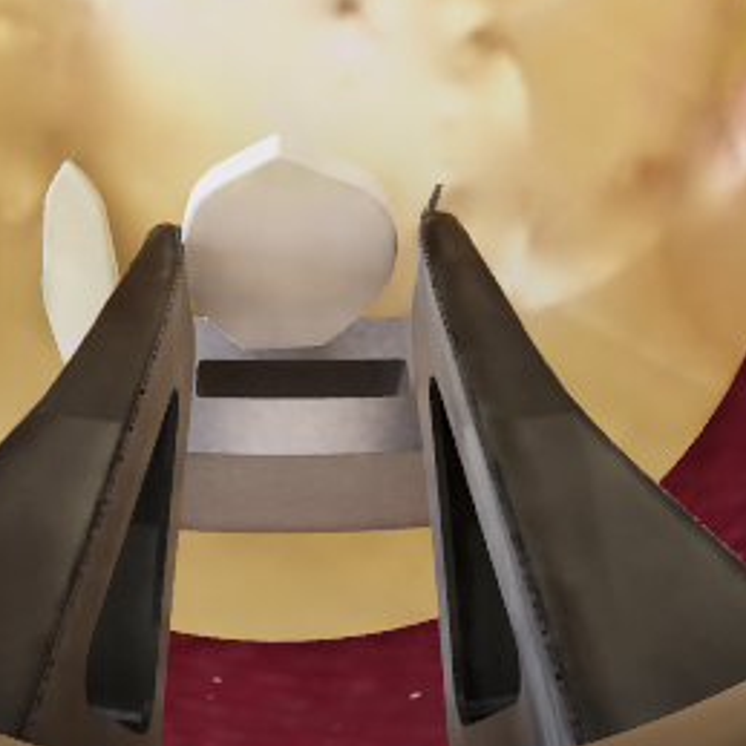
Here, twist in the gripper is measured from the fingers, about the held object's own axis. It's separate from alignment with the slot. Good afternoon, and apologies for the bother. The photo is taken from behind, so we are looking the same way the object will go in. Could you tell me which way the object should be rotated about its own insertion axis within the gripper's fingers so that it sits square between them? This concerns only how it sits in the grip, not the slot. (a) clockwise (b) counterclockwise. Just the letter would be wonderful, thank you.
a

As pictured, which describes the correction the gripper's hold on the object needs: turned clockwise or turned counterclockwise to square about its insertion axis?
It needs to be turned clockwise.

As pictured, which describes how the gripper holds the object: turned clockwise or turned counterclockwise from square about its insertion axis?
It's held turned counterclockwise from square.

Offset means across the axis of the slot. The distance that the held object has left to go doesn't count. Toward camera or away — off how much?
5.0 mm away from the camera.

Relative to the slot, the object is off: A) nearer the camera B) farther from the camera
B

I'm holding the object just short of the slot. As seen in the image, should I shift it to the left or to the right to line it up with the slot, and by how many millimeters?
To the right, 3.3 mm
